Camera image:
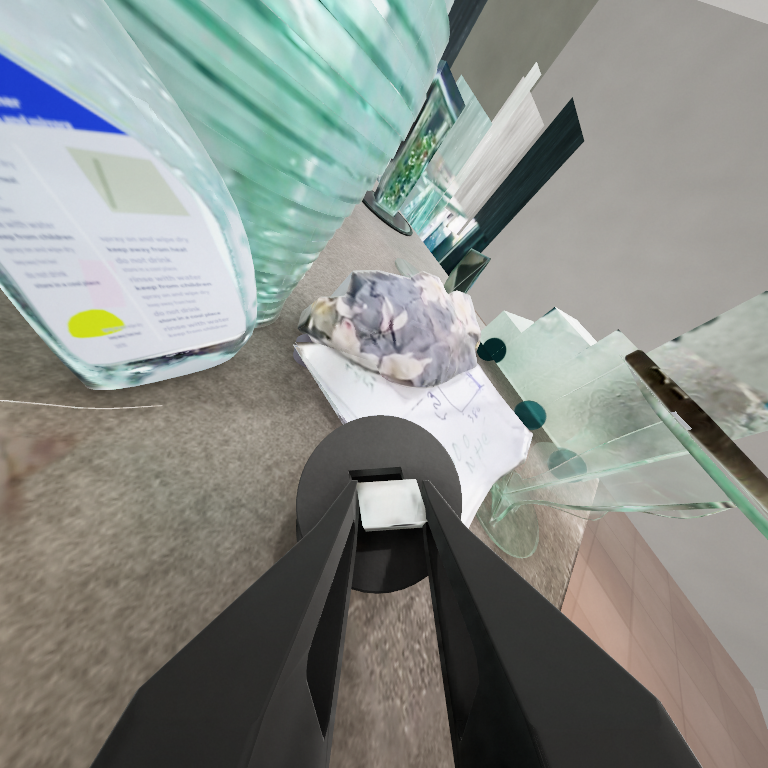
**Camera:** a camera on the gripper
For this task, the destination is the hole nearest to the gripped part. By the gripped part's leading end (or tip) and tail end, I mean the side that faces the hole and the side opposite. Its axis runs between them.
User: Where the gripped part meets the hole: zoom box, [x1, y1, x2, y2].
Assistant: [320, 470, 470, 620]
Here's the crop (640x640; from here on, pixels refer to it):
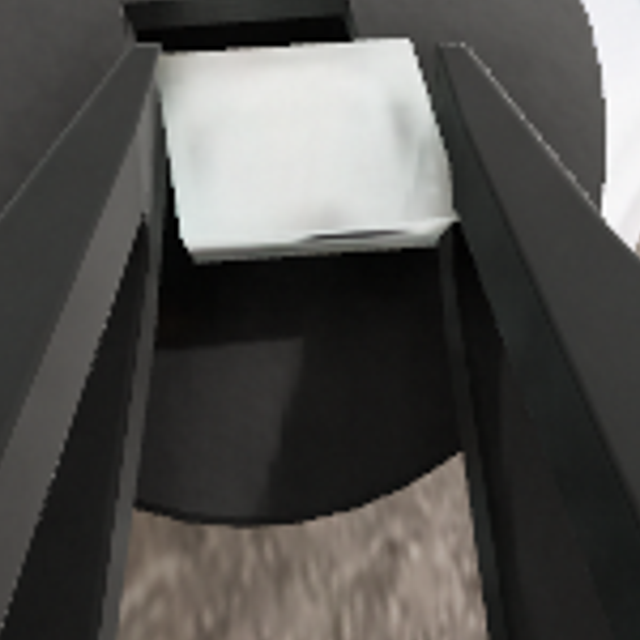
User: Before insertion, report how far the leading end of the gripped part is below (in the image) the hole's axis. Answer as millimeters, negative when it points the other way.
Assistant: 10
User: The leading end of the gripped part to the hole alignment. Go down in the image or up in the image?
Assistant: up
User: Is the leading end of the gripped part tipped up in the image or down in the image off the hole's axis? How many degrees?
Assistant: down, 1°
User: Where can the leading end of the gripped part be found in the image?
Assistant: (302, 169)
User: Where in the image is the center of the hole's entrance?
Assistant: (249, 71)
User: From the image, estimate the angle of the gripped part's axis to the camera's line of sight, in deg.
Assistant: 10°
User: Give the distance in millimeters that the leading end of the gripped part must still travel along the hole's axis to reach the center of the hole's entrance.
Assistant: Hard to tell when looking along the axis: about 0 to 7 mm. A side view would help.
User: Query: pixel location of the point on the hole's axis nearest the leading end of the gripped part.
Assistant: (249, 69)
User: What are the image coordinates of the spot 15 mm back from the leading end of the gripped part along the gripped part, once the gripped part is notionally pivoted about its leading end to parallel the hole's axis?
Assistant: (299, 140)
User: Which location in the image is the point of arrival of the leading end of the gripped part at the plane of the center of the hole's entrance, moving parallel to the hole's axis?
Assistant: (302, 171)
